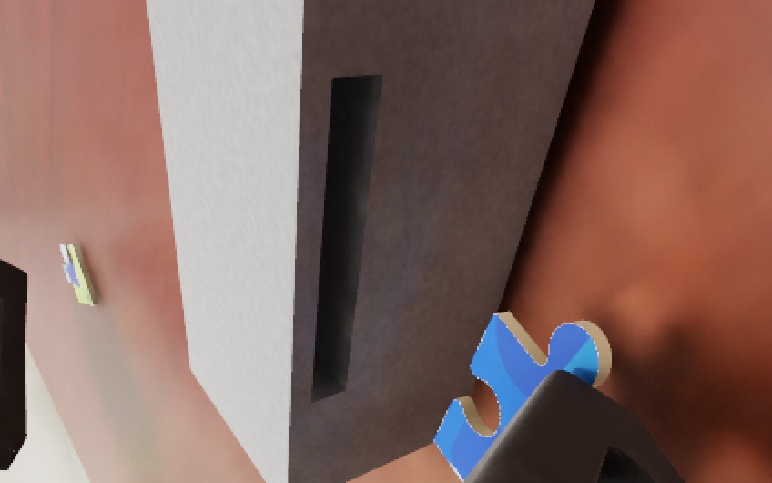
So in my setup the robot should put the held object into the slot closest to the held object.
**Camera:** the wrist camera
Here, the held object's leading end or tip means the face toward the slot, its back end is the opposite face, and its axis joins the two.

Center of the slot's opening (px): (340, 268)
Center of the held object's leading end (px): (467, 380)
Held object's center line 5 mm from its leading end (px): (485, 403)
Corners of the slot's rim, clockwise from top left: (332, 77), (383, 73), (345, 390), (311, 403)
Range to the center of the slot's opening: 10.3 cm
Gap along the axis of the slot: 0.0142 m
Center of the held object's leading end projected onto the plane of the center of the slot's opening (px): (416, 320)
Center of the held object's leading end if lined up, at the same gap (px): (398, 337)

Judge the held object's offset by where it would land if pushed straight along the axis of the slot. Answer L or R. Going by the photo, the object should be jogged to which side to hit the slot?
L

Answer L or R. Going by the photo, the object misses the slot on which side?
R

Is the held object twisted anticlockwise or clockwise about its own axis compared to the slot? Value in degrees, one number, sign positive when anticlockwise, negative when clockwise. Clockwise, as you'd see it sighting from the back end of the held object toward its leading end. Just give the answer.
-7

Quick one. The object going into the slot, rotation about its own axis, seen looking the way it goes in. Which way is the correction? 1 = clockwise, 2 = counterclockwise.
2

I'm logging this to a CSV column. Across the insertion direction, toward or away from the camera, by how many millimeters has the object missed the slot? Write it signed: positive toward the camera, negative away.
-21.1

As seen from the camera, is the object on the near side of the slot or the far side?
far
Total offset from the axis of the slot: 0.0214 m
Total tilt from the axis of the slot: 3 deg
